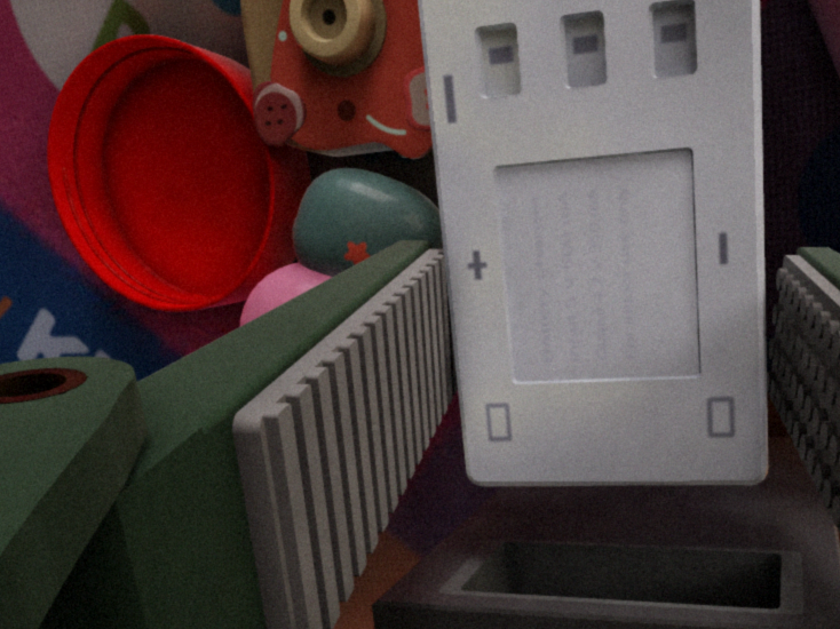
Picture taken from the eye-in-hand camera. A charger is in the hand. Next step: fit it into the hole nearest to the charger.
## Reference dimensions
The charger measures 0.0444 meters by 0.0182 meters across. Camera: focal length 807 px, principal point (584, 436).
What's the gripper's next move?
Move the charger 7.6 mm toward the viewer. Then guide it straight in.
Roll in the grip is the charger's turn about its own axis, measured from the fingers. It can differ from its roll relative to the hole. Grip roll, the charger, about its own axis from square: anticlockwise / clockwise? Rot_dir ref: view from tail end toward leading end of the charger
Clockwise
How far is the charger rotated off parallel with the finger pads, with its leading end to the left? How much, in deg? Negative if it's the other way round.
-5
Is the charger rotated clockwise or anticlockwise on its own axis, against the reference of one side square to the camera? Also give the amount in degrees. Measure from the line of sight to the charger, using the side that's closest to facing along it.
Clockwise, 11°
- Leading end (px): (621, 471)
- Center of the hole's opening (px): (624, 571)
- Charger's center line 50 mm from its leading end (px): (601, 130)
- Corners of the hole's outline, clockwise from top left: (502, 541), (781, 553), (780, 609), (458, 590)
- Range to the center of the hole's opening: 12.3 cm
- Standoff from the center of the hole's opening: 13.5 mm
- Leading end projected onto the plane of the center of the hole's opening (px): (624, 552)
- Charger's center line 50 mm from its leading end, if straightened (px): (606, 128)
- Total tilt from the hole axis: 2°
